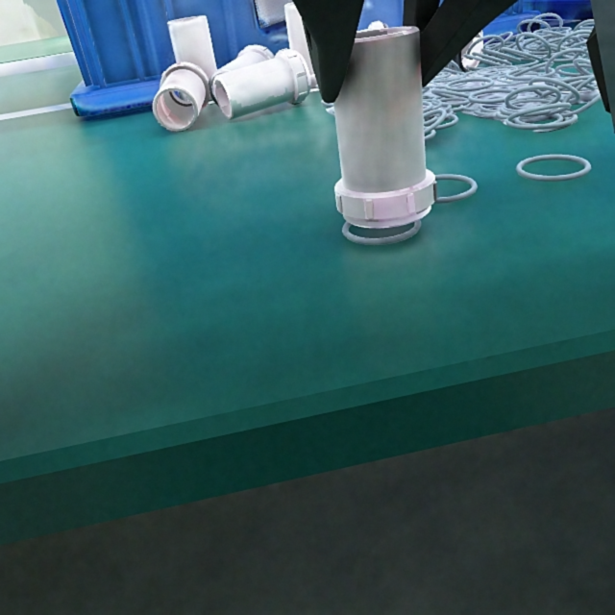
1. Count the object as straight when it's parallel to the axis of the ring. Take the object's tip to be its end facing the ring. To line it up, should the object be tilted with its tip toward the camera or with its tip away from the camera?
Tilt it 2.4° with its tip away from the camera.
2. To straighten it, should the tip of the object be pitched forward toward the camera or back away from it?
The tip should be pitched back away from the camera.
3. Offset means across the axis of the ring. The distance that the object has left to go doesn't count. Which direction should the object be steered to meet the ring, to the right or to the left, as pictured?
It should be steered to the left.
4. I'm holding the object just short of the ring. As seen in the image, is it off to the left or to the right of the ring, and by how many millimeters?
To the right, 2.0 mm
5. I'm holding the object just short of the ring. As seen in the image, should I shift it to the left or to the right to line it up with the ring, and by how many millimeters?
To the left, 2.0 mm
